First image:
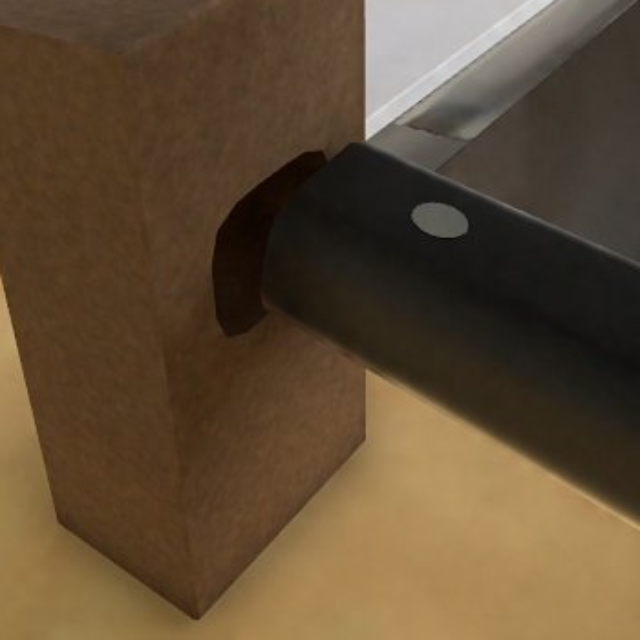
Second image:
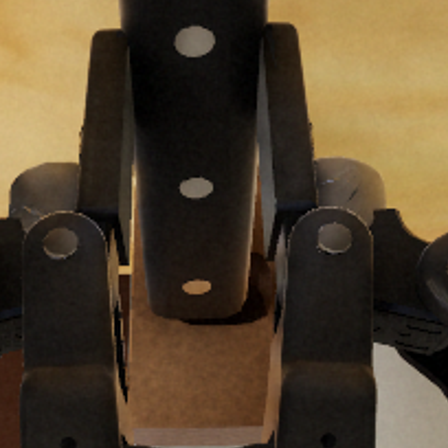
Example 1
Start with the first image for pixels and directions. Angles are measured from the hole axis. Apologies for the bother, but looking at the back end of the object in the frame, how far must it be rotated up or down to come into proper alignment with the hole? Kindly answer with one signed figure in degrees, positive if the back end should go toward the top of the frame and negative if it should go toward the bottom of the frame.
+8°
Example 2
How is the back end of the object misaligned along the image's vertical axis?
Tilted down
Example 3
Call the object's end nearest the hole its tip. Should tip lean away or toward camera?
away
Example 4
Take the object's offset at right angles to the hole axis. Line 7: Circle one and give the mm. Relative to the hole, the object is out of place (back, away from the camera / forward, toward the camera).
Back, away from the camera, 4 mm
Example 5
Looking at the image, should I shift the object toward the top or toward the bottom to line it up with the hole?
Shift it toward the bottom of the image.
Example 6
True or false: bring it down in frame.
True
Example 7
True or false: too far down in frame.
False
